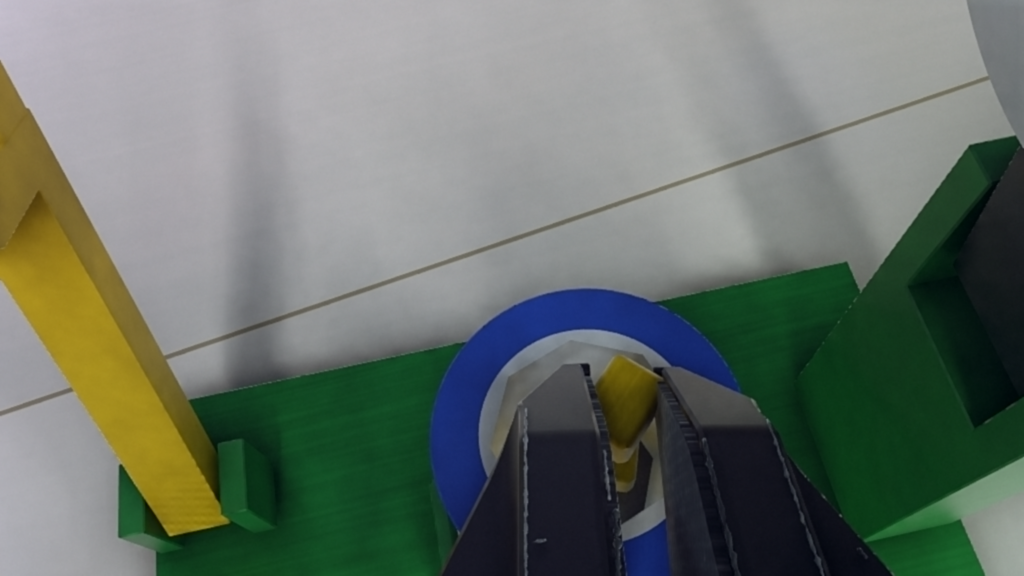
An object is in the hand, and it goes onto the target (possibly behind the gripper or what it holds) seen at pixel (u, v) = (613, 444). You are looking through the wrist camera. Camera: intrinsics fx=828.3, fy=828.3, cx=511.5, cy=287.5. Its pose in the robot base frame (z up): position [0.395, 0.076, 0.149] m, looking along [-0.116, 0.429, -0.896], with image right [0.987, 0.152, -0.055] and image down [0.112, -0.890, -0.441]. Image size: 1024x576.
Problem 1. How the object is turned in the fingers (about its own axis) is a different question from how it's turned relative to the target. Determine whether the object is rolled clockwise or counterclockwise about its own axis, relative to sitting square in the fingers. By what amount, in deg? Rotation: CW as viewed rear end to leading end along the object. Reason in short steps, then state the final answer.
Across its leading end, its midline runs from (592, 403) to (644, 434)
Square in the fingers, that would run from (588, 419) to (648, 418)
So it's rolled about 34° clockwise
Final answer: clockwise, 34°

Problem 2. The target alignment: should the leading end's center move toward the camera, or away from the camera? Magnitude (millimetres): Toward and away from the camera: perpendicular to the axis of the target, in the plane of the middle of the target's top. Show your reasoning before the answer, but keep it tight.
Leading end at (618, 418), target at (613, 444)
Gap along the axis ≈ 20.4 mm
Pushed straight on, it lands at (610, 458)
Its miss has a component of 13.5 px toward the camera
Scale that way ≈ 6.28 px/mm
Offset = 13.5 / 6.28 = 2.1 mm
Final answer: away, 2.1 mm

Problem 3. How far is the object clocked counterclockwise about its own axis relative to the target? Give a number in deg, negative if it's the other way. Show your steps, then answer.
Across its leading end, its midline runs from (592, 403) to (644, 434)
Matched to the target, that would run from (588, 414) to (648, 422)
So it's rolled about 25° clockwise
Final answer: -25

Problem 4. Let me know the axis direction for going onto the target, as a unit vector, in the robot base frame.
[0.00, 0.00, -1.00]

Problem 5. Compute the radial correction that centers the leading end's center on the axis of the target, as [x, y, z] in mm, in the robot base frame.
[0.2, 2.1, 0.0]
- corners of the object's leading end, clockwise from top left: (613, 370), (665, 400), (623, 469), (570, 436)
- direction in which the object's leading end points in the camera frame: [0.05, 0.44, 0.89]
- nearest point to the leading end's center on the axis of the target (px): (621, 403)
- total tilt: 0°
